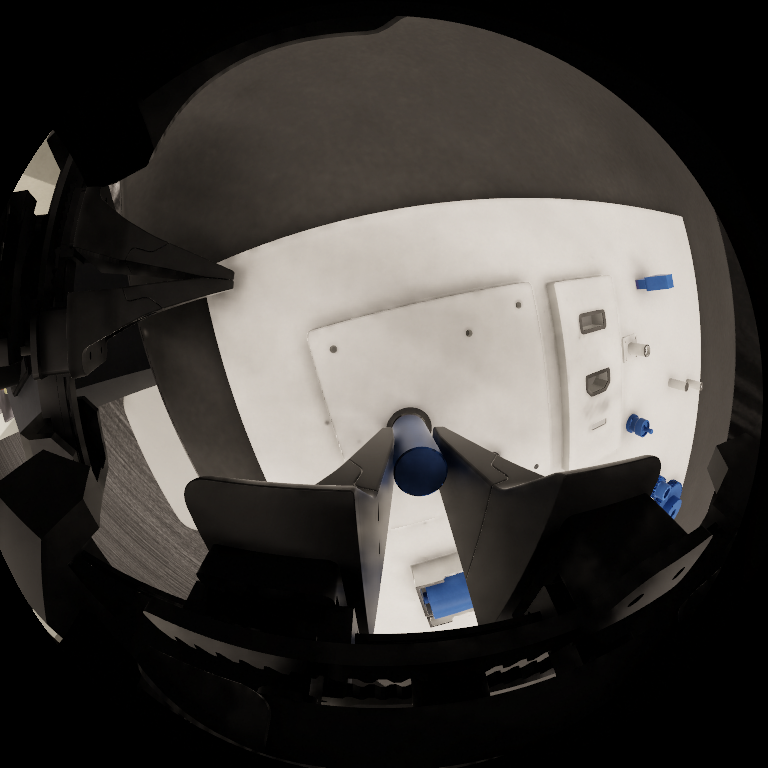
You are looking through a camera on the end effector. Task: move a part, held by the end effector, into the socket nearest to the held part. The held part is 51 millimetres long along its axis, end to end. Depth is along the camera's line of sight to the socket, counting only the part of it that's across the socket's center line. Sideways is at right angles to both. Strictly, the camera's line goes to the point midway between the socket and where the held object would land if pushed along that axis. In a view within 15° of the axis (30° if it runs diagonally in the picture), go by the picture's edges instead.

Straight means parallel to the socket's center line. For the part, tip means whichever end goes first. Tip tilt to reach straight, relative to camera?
8° toward the camera.
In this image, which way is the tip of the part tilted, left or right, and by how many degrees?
Right, 2 degrees
